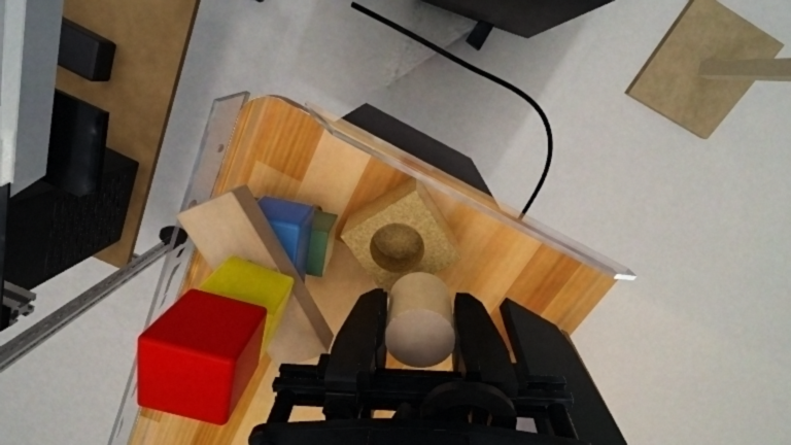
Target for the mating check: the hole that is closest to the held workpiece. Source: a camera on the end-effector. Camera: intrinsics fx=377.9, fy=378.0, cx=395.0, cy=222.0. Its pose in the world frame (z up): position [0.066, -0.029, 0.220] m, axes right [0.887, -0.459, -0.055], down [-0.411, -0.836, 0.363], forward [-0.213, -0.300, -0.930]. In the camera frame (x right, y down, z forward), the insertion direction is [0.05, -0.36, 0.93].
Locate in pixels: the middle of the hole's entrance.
x=397, y=248
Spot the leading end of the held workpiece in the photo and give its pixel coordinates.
x=420, y=298
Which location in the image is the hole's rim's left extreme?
x=369, y=247
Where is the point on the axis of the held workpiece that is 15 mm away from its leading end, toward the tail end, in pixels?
x=419, y=317
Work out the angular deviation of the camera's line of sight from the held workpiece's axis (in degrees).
33
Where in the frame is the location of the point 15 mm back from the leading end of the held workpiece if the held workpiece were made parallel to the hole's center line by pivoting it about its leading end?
x=420, y=317
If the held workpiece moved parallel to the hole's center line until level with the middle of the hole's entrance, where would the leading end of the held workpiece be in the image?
x=419, y=267
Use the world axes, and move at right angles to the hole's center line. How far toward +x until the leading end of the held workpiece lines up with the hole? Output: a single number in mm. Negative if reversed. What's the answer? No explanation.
-6.0
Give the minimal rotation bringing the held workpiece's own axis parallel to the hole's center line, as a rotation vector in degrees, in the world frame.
[0, 0, 0]
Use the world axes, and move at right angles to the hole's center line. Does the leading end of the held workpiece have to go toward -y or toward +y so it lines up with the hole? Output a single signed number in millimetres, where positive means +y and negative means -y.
15.3
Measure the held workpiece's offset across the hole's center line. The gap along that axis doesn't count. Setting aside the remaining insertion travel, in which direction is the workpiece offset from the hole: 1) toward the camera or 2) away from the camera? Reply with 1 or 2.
2
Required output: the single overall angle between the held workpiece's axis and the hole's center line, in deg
0
